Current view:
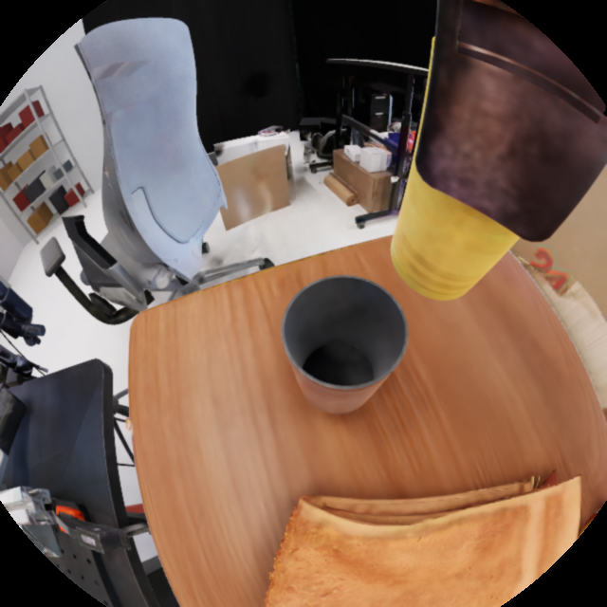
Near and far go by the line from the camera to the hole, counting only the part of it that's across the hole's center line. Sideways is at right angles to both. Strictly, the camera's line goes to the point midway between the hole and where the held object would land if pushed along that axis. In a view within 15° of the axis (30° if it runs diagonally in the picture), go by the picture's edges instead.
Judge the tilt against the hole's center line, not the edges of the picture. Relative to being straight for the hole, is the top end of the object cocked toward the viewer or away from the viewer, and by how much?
Toward the viewer, 12°
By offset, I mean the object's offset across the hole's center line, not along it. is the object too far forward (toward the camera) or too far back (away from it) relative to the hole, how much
too far back, 22.7 mm
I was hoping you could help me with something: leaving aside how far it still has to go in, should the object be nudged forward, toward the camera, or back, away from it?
forward
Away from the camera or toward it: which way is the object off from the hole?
away
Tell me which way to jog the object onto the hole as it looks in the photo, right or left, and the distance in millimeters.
Left, 20.3 millimeters
